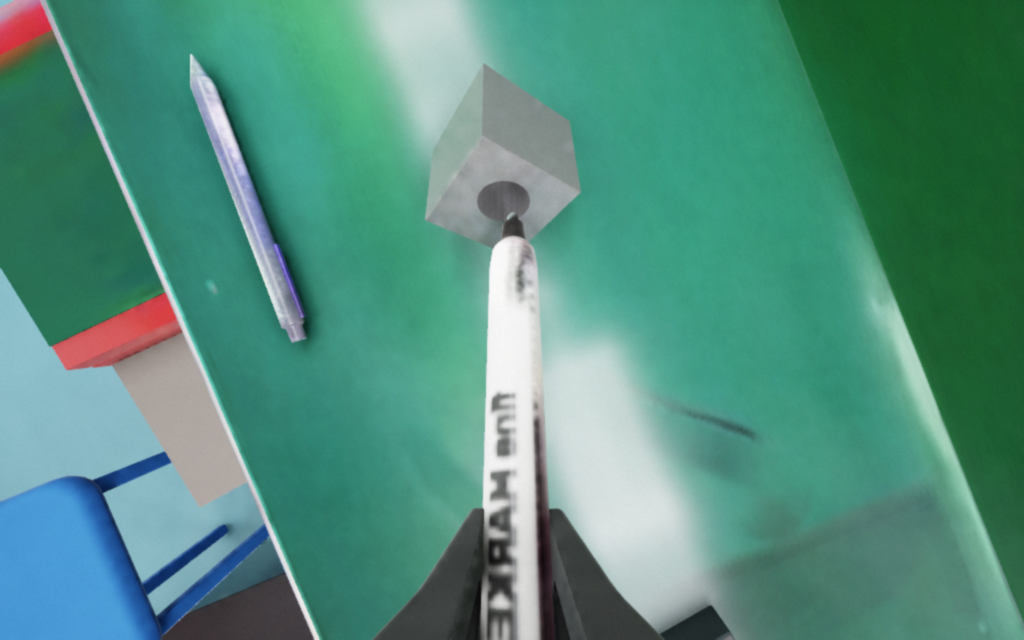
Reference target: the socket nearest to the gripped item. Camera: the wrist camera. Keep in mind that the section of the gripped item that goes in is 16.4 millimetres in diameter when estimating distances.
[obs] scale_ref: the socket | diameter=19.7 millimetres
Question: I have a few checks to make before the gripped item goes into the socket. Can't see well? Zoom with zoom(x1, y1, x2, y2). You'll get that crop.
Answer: zoom(380, 110, 630, 360)
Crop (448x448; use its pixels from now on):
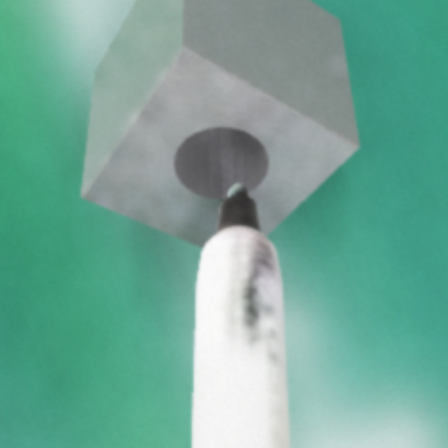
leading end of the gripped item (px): (238, 186)
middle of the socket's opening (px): (221, 165)
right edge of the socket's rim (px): (269, 163)
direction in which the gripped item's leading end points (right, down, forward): [-0.01, -0.86, 0.51]
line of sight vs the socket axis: 44°
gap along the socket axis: 2.5 mm
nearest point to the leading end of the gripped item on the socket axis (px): (221, 174)
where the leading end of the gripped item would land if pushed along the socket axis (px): (238, 177)
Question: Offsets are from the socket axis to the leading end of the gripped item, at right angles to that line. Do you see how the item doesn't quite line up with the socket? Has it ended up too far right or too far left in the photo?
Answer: It's ended up too far right.
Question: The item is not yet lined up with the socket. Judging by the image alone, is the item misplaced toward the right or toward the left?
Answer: Toward the right
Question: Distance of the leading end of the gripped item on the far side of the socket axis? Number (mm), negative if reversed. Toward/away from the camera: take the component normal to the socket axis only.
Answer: 3.5
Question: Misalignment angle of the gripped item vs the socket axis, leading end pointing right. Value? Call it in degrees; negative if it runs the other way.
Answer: 1
